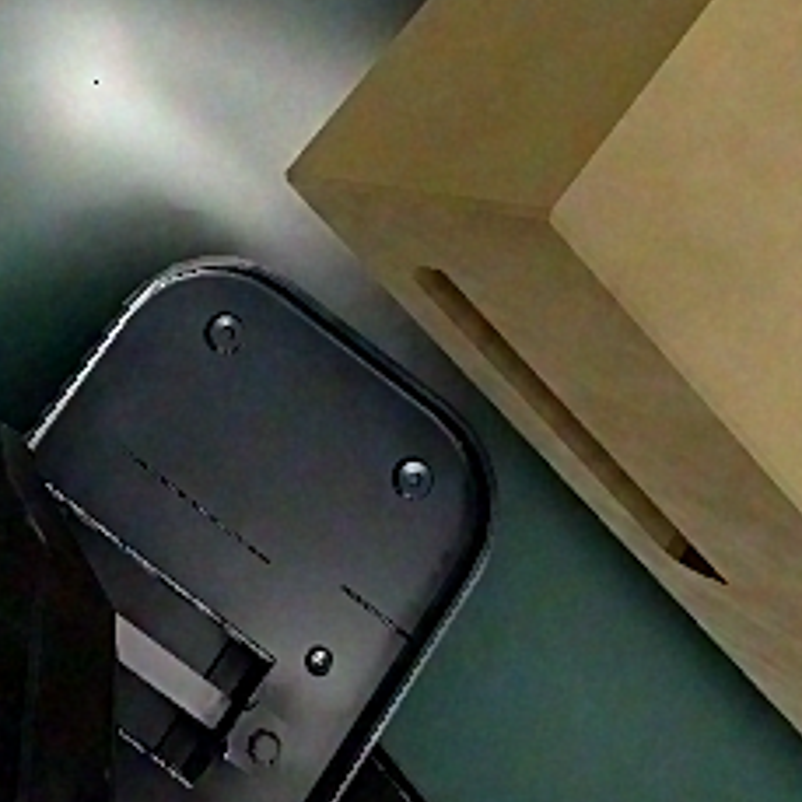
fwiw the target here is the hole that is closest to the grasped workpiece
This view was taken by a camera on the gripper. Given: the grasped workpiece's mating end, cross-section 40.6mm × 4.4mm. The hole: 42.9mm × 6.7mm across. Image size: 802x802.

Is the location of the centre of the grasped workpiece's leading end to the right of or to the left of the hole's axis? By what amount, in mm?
18.5 mm left
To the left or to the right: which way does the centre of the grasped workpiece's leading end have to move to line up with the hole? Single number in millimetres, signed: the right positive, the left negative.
18.5
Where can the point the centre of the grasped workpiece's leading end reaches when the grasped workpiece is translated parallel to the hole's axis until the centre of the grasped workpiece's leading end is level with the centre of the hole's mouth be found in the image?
(382, 320)
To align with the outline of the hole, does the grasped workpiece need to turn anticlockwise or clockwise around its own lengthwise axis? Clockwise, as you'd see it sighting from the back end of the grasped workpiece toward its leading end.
Clockwise
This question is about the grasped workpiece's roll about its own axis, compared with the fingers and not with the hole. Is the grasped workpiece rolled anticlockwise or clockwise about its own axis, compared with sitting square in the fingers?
Anticlockwise
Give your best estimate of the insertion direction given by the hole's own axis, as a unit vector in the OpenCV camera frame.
[0.64, -0.73, 0.25]
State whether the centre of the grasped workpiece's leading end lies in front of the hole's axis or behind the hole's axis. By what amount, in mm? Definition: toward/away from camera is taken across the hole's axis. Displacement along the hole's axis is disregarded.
8.9 mm behind
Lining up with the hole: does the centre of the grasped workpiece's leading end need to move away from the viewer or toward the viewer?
Toward
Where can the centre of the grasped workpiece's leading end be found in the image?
(364, 343)
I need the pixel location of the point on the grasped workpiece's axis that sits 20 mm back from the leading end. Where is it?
(242, 519)
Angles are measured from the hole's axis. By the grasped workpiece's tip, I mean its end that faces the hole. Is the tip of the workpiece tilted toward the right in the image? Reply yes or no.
no
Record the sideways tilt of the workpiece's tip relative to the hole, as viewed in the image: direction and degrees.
Left, 3°
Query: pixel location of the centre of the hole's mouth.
(567, 427)
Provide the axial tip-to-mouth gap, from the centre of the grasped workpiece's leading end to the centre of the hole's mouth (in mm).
2.8
